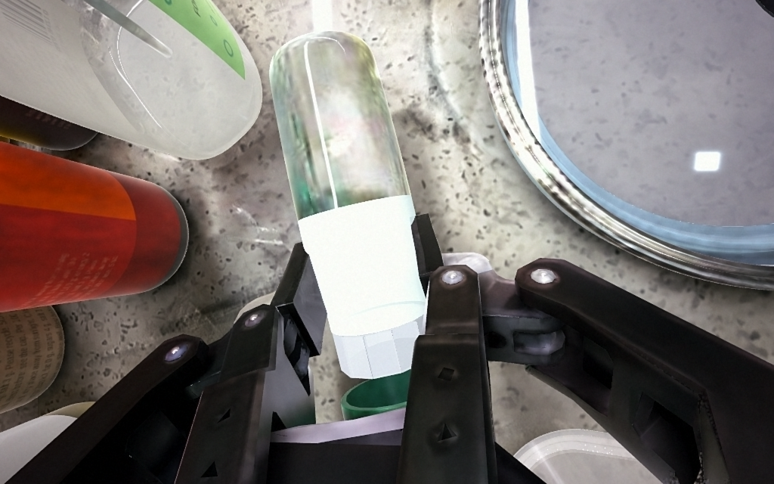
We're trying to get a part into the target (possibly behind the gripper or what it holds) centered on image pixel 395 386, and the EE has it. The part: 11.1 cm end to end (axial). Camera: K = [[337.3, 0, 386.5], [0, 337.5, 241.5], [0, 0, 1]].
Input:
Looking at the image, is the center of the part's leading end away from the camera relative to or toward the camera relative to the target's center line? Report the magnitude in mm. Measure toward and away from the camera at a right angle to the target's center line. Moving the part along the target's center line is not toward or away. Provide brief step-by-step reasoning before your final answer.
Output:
Leading end at [389, 354], target at [395, 386]
Gap along the axis ≈ 12.5 mm
Pushed straight in, it lands at [397, 388]
Its miss has a component of 2.9 px toward the camera
Scale that way ≈ 0.84 px/mm
Offset = 2.9 / 0.84 = 3.5 mm
Answer: 3.5 mm toward
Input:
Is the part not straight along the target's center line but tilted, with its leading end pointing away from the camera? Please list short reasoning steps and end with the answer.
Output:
If it were straight, the part would be seen about 78° from end-on
It's seen about 70° from end-on
Its tail end leans 78 - 70 = 8° toward the camera, so its leading end points away from the camera
Answer: Yes
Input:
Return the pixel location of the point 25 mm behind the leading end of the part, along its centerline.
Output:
[373, 289]
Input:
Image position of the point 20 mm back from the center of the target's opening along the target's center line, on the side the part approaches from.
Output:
[383, 333]
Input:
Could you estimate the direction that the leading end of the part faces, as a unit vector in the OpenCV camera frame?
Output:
[0.23, 0.97, 0.04]
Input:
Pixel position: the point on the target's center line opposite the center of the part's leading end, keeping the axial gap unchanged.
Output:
[387, 353]
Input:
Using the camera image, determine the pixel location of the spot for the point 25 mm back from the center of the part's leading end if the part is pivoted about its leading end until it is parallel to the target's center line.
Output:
[373, 288]
